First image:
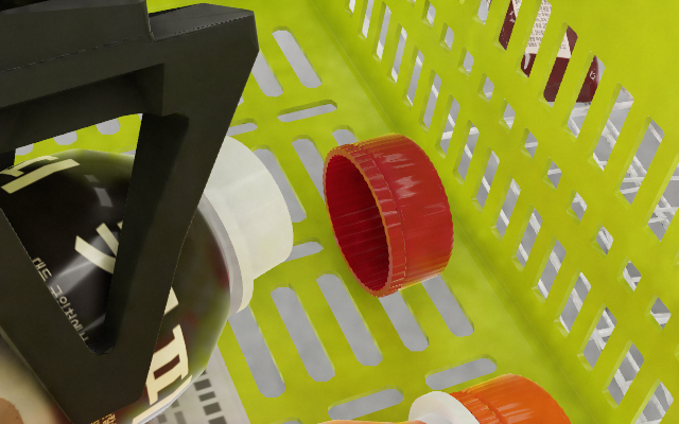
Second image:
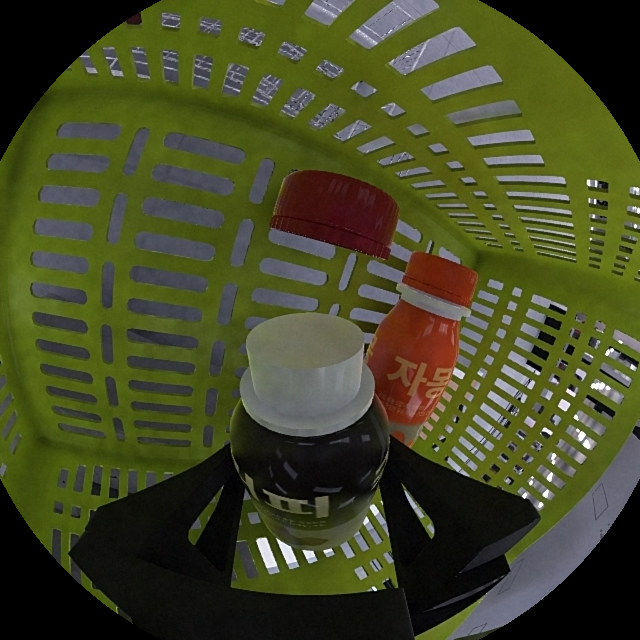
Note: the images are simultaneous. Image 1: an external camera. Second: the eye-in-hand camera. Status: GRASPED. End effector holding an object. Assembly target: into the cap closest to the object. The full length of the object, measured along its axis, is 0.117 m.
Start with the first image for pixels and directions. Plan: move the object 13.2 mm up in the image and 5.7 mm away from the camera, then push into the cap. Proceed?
No. That move goes the wrong way. Swing the object's rear end 12° up in the image and 12° away from the camera, pivoting on its leading end. Move the object 13.2 mm down in the image and 5.7 mm away from the camera. Then slide it straight in.
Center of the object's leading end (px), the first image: [246, 200]
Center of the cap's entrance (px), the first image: [355, 222]
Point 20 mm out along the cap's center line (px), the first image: [282, 246]
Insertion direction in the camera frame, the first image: [0.90, -0.28, 0.33]
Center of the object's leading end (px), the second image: [305, 335]
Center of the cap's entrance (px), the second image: [328, 242]
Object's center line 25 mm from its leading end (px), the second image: [307, 400]
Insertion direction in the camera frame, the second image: [0.26, -0.92, -0.29]
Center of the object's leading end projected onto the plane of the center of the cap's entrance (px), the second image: [330, 242]
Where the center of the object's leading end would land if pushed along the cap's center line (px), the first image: [347, 169]

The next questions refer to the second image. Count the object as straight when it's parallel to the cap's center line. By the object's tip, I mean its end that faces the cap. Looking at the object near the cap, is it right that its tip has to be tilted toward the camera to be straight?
No

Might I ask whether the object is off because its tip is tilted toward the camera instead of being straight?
Yes
